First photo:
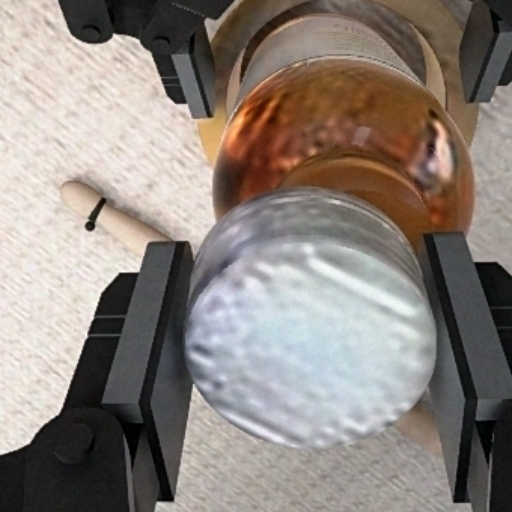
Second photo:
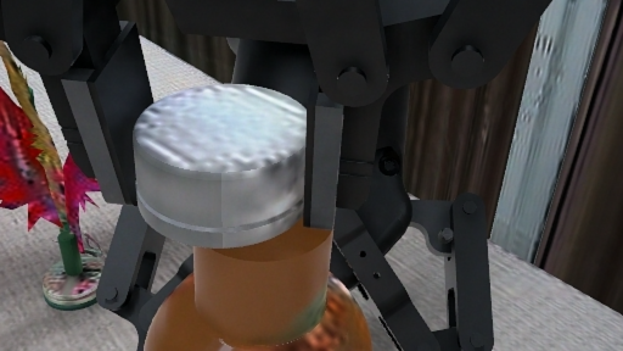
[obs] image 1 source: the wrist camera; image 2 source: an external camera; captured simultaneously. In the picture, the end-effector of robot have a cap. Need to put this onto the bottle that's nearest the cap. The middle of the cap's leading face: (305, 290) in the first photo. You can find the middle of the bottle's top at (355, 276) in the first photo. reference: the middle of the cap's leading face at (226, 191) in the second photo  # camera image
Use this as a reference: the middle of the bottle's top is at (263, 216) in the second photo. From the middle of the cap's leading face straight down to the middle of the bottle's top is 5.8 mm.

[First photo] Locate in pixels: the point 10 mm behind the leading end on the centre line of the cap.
(305, 322)
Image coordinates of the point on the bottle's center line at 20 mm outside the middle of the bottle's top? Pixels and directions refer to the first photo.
(361, 333)
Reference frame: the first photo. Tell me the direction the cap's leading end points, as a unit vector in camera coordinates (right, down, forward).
[0.08, -0.39, 0.92]
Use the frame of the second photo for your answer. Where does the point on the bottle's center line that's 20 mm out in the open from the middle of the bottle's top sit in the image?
(263, 142)
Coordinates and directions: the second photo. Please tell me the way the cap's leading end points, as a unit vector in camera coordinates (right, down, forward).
[-0.04, 0.82, 0.57]
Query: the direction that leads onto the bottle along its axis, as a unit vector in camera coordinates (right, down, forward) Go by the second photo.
[-0.04, 0.86, 0.51]
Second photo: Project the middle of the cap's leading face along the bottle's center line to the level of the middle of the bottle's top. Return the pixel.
(227, 211)
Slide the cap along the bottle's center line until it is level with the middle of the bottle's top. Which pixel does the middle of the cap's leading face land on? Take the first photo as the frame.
(305, 275)
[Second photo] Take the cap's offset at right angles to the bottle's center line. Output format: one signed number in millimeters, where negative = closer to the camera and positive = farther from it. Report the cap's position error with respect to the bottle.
3
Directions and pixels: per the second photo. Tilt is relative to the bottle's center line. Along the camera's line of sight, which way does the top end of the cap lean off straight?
Toward the camera
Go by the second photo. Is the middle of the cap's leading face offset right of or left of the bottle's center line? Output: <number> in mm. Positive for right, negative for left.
-9
